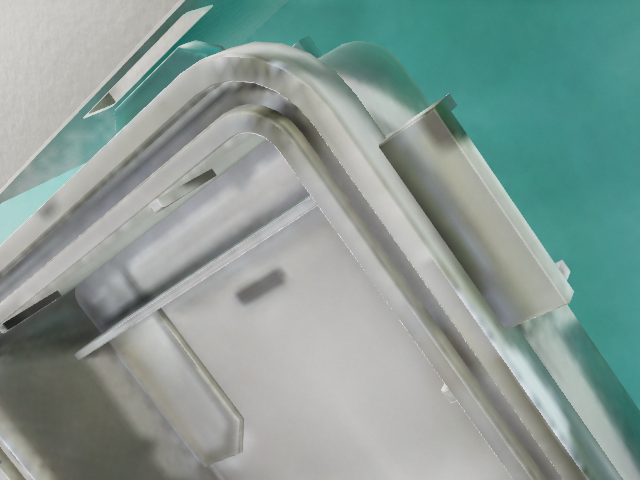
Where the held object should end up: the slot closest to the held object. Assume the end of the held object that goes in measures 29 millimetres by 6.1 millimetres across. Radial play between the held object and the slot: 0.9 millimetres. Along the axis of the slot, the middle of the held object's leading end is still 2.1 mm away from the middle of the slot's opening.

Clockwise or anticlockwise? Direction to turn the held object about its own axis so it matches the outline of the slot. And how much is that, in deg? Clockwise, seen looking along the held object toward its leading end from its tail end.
anticlockwise, 0.3°

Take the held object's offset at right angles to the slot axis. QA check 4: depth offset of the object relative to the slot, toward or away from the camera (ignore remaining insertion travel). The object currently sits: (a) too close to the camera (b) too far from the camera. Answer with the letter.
b

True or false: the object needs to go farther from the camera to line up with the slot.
False

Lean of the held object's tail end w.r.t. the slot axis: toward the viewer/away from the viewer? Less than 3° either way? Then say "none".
none

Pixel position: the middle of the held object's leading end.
(153, 76)

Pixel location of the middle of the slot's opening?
(144, 64)

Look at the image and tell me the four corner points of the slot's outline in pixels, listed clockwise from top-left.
(181, 17), (208, 9), (114, 103), (86, 115)

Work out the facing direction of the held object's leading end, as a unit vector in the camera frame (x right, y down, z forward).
[-0.58, -0.81, -0.10]

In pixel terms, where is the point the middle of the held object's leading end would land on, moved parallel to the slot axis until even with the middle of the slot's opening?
(146, 66)

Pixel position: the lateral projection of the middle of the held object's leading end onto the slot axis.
(151, 74)
